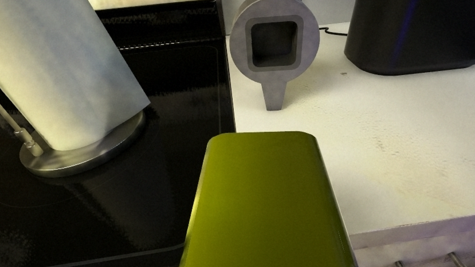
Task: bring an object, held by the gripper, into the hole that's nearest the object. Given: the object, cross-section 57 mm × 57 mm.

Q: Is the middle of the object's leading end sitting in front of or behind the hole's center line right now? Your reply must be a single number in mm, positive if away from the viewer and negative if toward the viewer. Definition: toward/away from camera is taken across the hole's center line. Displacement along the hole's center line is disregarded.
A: -9.5
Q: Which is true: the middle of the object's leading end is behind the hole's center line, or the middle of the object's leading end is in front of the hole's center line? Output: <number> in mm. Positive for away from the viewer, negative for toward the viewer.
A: -9.5
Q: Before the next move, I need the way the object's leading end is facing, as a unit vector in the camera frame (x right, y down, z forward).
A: [0.03, -0.60, 0.80]
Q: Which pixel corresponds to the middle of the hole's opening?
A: (274, 45)
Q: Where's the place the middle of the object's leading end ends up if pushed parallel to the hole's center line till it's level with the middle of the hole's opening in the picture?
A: (255, 42)
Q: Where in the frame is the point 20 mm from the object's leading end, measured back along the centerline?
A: (263, 196)
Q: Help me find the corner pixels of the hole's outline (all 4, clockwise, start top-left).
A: (250, 23), (298, 20), (295, 65), (252, 67)
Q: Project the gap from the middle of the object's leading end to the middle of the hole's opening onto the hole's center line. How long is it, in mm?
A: Can't tell exactly from this far: about 197 to 230 mm. A closer look would help.
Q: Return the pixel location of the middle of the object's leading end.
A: (262, 165)
